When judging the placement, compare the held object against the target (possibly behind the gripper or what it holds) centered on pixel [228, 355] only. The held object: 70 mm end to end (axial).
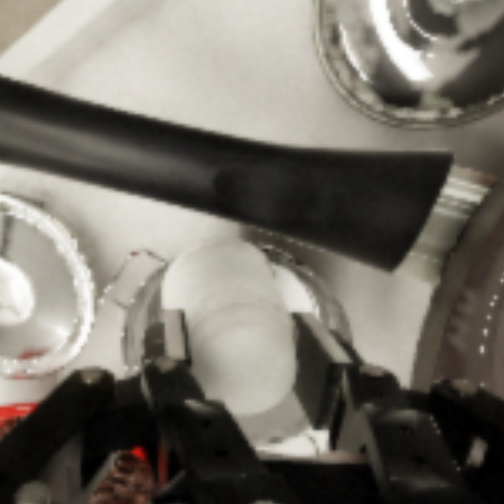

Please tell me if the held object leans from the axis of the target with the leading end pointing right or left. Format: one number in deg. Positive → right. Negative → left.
-13
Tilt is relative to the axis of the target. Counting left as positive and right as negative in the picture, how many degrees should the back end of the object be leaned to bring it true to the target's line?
13°
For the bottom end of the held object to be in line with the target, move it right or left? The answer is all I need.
right
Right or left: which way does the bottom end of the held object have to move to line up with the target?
right
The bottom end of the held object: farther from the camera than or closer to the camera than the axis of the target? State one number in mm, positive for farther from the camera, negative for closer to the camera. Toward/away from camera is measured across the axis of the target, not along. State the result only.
-30.1
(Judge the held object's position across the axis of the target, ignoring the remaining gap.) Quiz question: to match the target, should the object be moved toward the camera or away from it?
Away from it
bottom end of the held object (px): (218, 292)
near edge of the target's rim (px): (256, 250)
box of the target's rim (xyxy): [123, 248, 347, 445]
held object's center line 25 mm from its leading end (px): (226, 316)
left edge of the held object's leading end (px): (162, 284)
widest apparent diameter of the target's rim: 225 px
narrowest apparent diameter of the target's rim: 197 px
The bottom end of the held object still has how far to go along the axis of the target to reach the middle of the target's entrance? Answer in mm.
Unclear at this size: roughly 1 to 24 mm. A closer look would settle it.
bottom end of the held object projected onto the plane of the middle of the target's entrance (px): (220, 287)
